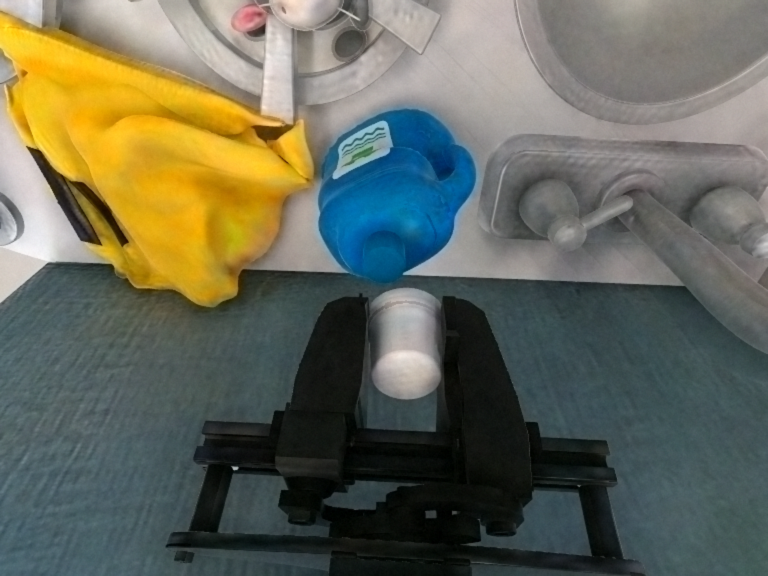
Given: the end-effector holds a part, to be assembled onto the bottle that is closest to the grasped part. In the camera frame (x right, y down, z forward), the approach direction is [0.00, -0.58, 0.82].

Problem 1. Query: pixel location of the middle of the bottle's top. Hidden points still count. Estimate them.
(384, 266)
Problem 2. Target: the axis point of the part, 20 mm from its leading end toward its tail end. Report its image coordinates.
(406, 366)
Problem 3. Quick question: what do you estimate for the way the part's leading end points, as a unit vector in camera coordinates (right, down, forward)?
[0.03, -0.58, 0.81]
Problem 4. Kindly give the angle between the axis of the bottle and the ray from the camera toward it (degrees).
32 deg
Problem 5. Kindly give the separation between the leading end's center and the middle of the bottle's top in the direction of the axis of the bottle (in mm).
25 mm
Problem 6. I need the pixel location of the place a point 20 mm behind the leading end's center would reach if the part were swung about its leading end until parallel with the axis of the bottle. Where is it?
(408, 366)
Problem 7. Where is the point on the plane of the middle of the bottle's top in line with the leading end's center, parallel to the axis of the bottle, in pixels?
(403, 275)
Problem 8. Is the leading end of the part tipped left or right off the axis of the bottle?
right
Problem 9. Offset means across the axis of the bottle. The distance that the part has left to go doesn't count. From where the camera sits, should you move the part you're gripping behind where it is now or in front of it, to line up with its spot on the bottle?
In front
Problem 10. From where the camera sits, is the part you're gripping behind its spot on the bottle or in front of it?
Behind
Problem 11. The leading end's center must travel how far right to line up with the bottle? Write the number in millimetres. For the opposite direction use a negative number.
-7
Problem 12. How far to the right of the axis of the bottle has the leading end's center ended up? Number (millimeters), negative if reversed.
7
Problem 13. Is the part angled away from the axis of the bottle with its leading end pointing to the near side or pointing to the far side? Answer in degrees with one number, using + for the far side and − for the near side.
0
